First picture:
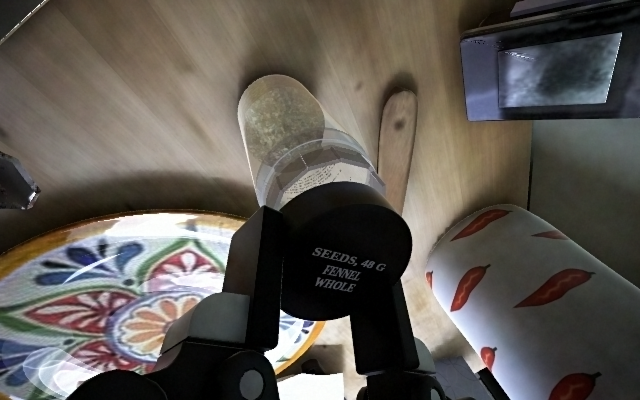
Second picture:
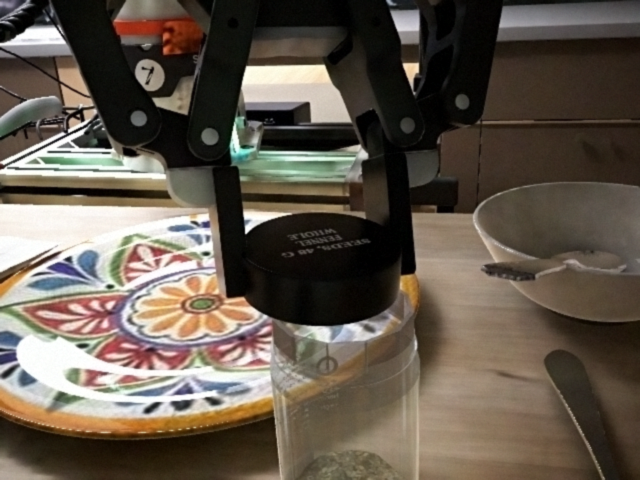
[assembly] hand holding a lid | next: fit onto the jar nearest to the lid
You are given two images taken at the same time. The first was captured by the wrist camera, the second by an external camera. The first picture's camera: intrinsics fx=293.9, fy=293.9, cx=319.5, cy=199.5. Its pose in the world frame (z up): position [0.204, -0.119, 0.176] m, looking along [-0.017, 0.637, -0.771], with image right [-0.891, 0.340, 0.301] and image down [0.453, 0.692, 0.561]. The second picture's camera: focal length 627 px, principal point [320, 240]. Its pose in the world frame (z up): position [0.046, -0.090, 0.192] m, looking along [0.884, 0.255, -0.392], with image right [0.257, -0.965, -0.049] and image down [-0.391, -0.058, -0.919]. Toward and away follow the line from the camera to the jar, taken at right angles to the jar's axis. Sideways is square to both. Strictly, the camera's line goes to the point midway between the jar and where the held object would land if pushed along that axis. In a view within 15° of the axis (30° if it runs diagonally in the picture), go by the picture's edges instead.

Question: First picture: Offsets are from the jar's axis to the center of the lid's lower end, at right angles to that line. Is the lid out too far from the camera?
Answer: Yes
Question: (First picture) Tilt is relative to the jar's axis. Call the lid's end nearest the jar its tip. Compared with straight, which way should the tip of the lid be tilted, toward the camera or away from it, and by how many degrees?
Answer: Toward the camera, 4°
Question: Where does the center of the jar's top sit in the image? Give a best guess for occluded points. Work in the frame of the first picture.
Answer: [331, 213]
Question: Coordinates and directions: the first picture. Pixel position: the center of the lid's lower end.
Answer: [330, 242]
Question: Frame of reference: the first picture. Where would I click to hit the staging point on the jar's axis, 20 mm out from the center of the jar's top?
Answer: [354, 255]
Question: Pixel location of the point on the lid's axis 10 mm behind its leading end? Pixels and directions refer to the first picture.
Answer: [340, 262]
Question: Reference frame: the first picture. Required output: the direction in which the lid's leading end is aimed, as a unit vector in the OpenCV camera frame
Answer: [-0.29, -0.51, 0.81]
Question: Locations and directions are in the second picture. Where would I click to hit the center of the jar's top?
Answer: [342, 306]
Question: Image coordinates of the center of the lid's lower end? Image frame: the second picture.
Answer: [320, 283]
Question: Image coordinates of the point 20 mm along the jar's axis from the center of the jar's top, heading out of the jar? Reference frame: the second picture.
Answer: [339, 243]
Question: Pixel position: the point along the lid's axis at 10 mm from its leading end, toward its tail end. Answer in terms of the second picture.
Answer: [320, 253]
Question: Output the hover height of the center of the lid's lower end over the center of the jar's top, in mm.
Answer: 4.6
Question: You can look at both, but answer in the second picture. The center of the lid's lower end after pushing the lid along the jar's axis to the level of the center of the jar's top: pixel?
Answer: [321, 297]
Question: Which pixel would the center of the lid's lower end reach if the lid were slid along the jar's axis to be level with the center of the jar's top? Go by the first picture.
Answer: [326, 233]
